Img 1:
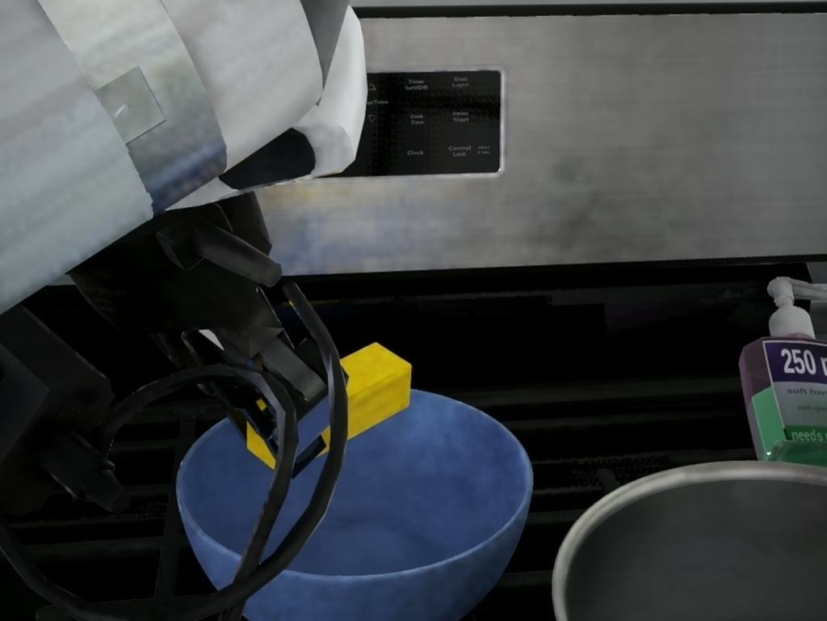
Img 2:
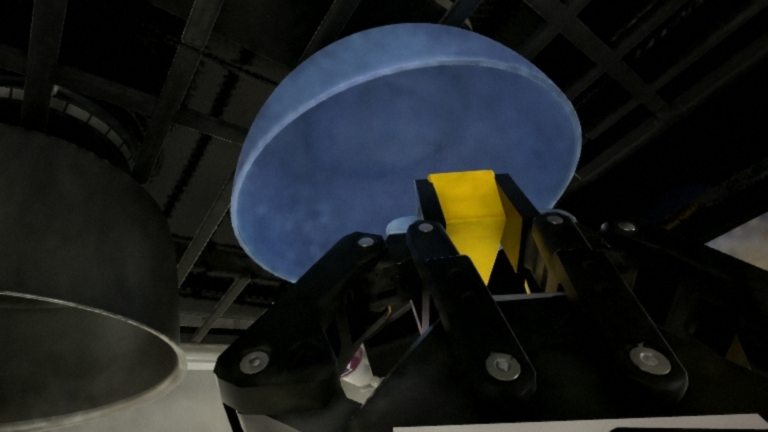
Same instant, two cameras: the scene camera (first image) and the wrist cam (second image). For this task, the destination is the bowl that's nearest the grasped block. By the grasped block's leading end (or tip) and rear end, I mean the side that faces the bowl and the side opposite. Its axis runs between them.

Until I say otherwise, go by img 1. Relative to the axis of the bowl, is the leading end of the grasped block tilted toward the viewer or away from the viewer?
Away
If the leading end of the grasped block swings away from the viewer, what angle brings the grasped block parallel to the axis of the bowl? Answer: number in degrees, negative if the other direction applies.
-7.6
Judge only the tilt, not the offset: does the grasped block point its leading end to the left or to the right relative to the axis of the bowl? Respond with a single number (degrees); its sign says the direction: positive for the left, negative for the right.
2.1
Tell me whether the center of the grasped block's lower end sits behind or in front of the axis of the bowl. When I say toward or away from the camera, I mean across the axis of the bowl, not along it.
Behind
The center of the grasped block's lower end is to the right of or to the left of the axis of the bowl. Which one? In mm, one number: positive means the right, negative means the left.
-11.6
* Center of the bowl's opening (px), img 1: x=355, y=469
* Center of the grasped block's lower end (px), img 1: x=330, y=427
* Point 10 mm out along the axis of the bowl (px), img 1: x=355, y=451
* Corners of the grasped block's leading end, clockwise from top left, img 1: x=246, y=449, x=374, y=382, x=410, y=406, x=281, y=477
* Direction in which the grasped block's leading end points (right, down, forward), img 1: [-0.05, 0.84, 0.53]
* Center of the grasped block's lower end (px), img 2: x=450, y=231
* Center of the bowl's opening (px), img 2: x=411, y=209
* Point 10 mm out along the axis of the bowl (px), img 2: x=416, y=225
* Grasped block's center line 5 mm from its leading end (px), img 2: x=452, y=240
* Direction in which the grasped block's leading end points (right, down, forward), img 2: [-0.07, -0.77, 0.63]
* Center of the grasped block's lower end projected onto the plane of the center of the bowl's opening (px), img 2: x=440, y=201
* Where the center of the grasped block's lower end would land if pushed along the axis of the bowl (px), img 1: x=331, y=459
